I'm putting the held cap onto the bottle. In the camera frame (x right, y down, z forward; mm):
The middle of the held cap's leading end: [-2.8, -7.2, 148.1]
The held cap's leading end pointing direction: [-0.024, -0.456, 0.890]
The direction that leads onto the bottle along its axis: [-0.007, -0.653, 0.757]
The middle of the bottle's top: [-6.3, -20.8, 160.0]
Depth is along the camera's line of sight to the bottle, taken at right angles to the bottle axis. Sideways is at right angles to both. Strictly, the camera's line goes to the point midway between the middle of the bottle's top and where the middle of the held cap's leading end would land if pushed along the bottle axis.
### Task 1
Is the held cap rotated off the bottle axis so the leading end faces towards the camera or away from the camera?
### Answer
Away
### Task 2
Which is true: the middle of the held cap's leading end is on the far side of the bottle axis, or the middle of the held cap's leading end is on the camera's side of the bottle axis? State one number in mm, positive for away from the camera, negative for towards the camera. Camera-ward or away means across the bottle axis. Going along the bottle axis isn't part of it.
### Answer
2.4
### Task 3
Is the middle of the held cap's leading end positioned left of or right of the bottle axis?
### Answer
Right
